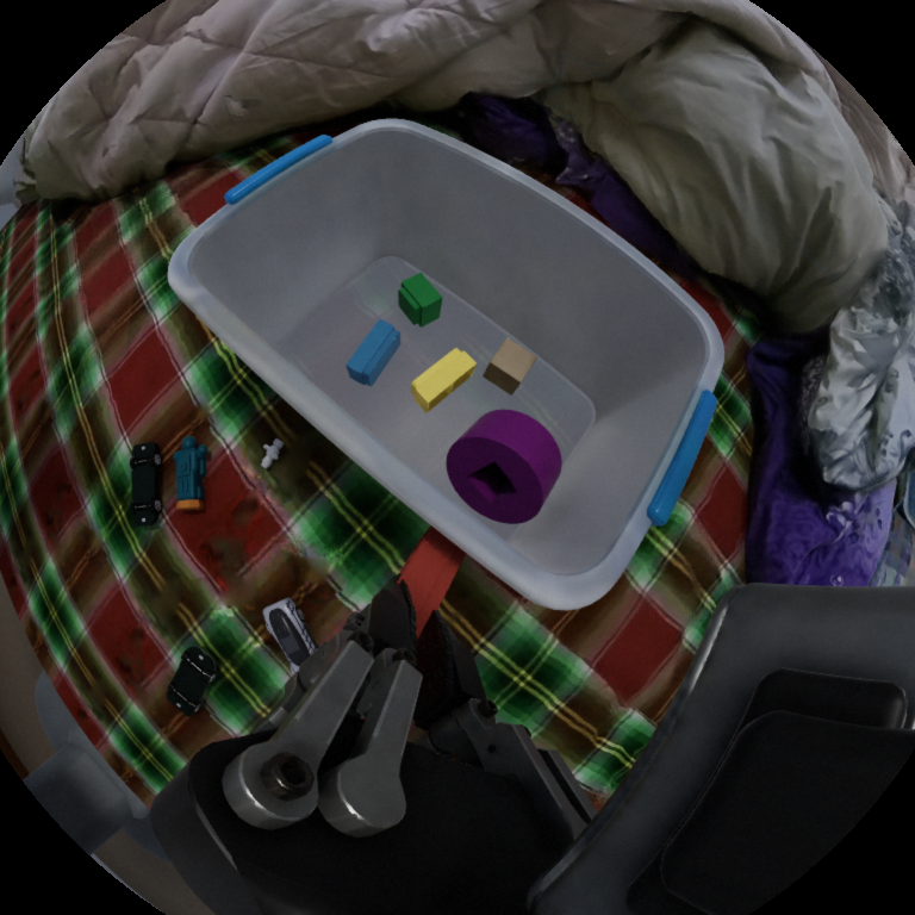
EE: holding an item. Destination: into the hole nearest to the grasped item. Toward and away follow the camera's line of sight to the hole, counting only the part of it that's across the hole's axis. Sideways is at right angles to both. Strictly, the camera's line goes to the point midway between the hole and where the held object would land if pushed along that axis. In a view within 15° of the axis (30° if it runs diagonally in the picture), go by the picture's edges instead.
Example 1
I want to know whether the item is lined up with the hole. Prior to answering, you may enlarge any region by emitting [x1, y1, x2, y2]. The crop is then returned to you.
[300, 340, 570, 610]
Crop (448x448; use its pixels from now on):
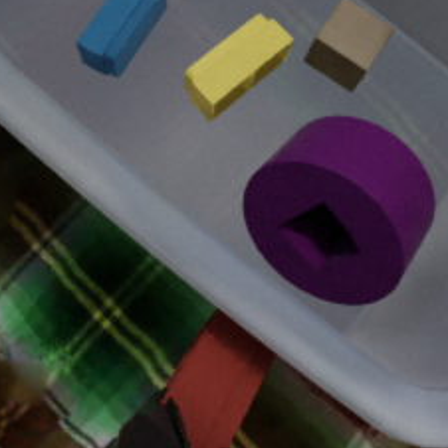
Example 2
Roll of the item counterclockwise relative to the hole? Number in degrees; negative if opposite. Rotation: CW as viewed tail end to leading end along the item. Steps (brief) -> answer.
Across its leading end, its midline runs from [210, 317] to [268, 353]
Matched to the hole, that would run from [214, 313] to [264, 356]
So it's rolled about 17° counterclockwise
=> 17
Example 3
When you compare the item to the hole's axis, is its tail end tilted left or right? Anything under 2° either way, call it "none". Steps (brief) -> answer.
Leading end at [239, 335]
30 mm back along its center line: [187, 426]
If it were straight, that would be at [173, 417]
The difference has a component of 17.2 px right
At about 4.09 px/mm, that's 17.2 / 4.09 = 4.2 mm
Its tail end leans asin(4.2 / 30) = 8° that way, so its leading end points left
=> Right
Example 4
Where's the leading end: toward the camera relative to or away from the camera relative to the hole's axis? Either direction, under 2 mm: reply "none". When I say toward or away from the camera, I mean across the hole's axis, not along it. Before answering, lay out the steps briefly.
Leading end at [239, 335], hole at [318, 238]
Gap along the axis ≈ 51.3 mm
Pushed straight in, it lands at [327, 224]
Its miss has a component of 16.1 px toward the camera
Scale that way ≈ 2.06 px/mm
Offset = 16.1 / 2.06 = 7.8 mm
=> Toward
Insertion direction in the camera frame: [0.52, -0.55, 0.65]
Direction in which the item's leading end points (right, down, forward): [0.40, -0.63, 0.66]
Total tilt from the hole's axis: 8°
